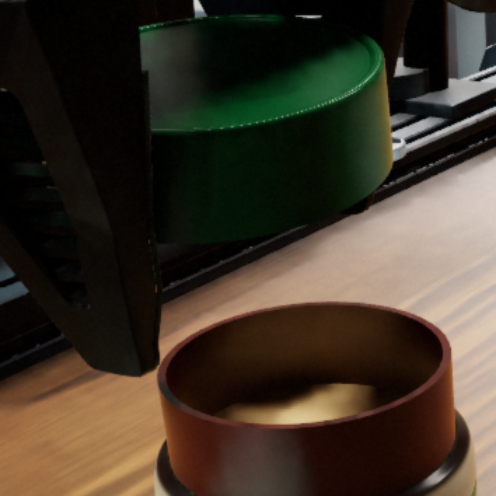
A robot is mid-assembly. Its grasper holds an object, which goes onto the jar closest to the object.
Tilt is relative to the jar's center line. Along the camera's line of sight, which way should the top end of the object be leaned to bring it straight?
Away from the camera

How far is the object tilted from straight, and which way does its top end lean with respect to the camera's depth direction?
7 degrees, top end toward the camera

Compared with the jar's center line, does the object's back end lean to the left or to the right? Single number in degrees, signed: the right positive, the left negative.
-1

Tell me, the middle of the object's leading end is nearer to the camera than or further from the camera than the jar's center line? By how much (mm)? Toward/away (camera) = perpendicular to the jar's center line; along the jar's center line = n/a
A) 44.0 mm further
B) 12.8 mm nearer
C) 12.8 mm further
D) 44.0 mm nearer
C

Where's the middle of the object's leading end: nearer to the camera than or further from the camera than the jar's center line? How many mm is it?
12.8 mm further

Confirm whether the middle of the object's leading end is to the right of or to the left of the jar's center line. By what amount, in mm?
12.0 mm left

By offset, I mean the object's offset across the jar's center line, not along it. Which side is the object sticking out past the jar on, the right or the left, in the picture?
left
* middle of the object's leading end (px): [223, 167]
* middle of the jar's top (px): [305, 358]
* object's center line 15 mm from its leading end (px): [212, 94]
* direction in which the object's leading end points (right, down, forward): [0.05, 0.85, 0.53]
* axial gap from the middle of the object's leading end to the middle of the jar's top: 37.1 mm
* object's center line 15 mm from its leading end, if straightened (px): [214, 91]
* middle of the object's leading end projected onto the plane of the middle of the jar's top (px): [243, 339]
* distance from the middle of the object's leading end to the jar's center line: 17.5 mm
